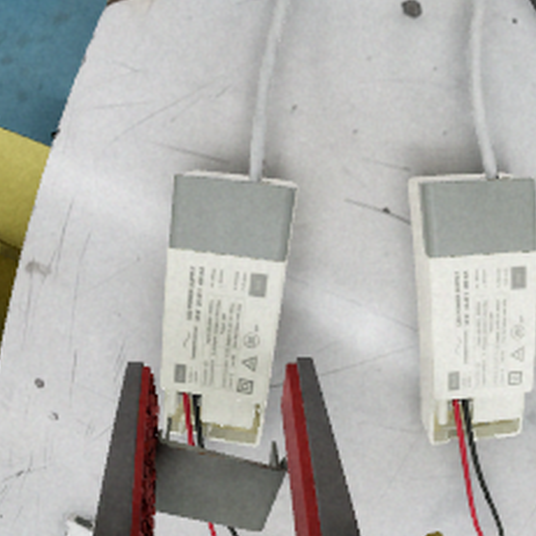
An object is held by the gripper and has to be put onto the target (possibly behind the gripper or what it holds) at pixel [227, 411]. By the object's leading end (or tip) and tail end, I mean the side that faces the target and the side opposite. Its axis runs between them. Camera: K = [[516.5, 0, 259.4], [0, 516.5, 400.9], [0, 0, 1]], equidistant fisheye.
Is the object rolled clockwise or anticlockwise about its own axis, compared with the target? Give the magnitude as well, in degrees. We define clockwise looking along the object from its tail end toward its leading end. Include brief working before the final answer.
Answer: Across its leading end, its midline runs from (161, 445) to (266, 468)
Matched to the target, that would run from (160, 454) to (268, 460)
So it's rolled about 11° clockwise
Answer: clockwise, 11°
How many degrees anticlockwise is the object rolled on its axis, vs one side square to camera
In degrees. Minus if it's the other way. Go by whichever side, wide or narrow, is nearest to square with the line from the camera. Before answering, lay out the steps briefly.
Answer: Across its leading end, its midline runs from (161, 445) to (266, 468)
Square to the camera, that would run from (160, 457) to (268, 456)
So it's rolled about 15° clockwise
Answer: -15
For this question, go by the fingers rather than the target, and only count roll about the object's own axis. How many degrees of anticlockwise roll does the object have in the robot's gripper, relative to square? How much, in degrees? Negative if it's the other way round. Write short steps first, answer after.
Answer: Across its leading end, its midline runs from (161, 445) to (266, 468)
Square in the fingers, that would run from (160, 458) to (268, 455)
So it's rolled about 17° clockwise
Answer: -17
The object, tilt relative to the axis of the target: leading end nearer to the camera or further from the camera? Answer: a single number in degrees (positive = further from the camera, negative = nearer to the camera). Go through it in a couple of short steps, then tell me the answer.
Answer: Leading end at (214, 457)
10 mm back along its center line: (214, 474)
If it were straight, that would be at (209, 475)
The difference has a component of 1.9 px nearer to the camera
At about 2.53 px/mm, that's 1.9 / 2.53 = 0.8 mm
Its tail end leans asin(0.8 / 10) = 5° that way, so its leading end points further from the camera
Answer: 5
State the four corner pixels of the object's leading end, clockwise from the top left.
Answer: (168, 416), (276, 441), (256, 494), (154, 471)
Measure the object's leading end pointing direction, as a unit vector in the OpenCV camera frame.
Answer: [-0.08, -0.45, 0.89]
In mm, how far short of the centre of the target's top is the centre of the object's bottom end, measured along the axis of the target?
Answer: 30.8 mm
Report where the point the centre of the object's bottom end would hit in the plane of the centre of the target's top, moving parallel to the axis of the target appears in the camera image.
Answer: (228, 411)
